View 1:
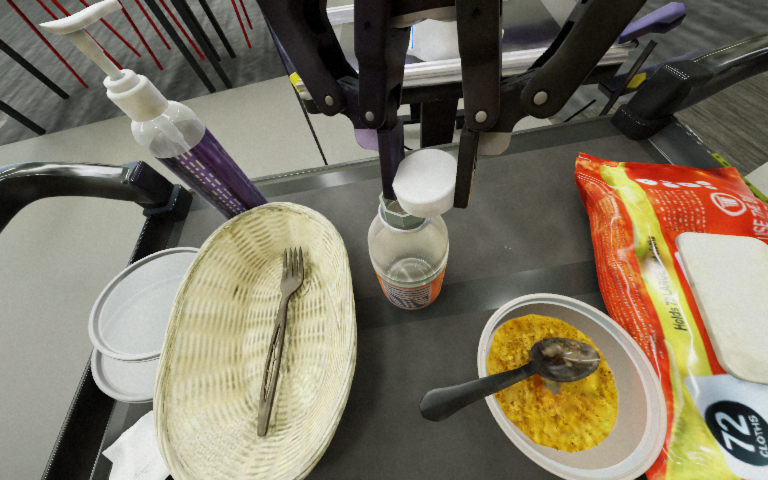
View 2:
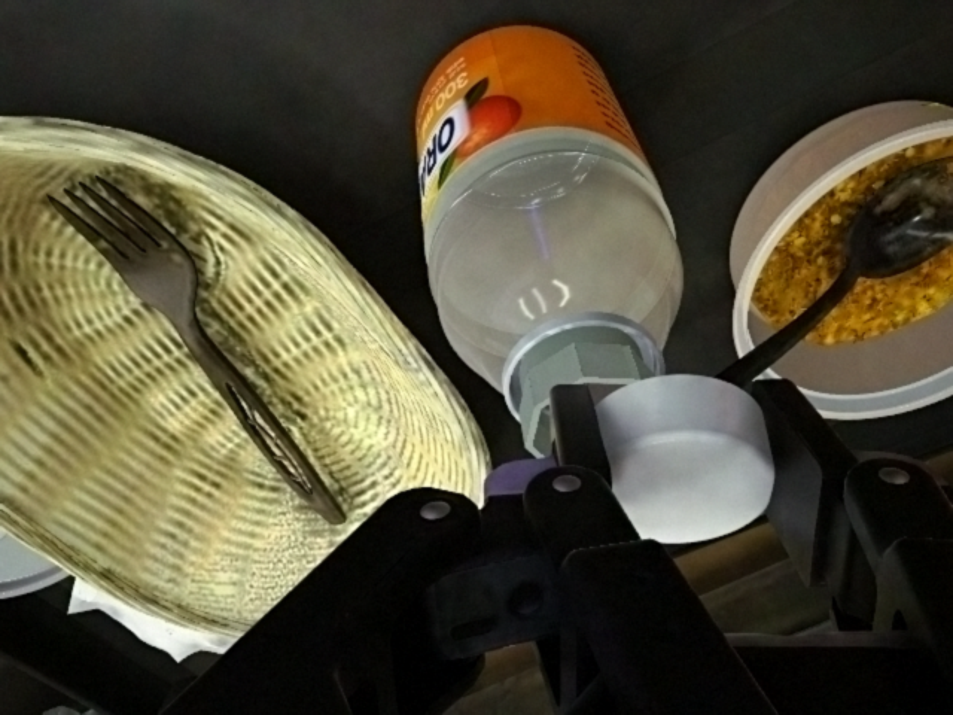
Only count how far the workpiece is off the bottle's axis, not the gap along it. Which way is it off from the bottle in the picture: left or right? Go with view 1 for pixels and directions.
Right
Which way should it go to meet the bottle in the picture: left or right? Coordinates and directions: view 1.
Left
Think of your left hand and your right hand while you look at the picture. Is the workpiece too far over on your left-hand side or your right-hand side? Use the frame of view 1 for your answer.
It's too far over on the right-hand side.
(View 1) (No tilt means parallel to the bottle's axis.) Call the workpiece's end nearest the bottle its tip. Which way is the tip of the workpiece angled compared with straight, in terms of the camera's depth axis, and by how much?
Away from the camera, 4°
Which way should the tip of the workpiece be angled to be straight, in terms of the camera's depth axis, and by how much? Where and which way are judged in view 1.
Toward the camera, 4°
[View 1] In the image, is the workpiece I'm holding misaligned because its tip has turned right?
Yes
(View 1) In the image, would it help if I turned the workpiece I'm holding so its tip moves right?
No
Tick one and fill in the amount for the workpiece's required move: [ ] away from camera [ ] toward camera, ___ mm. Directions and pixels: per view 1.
Away from camera, 1 mm
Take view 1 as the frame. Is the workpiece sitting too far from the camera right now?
No
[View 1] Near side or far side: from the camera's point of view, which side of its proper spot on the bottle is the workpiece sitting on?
Near side
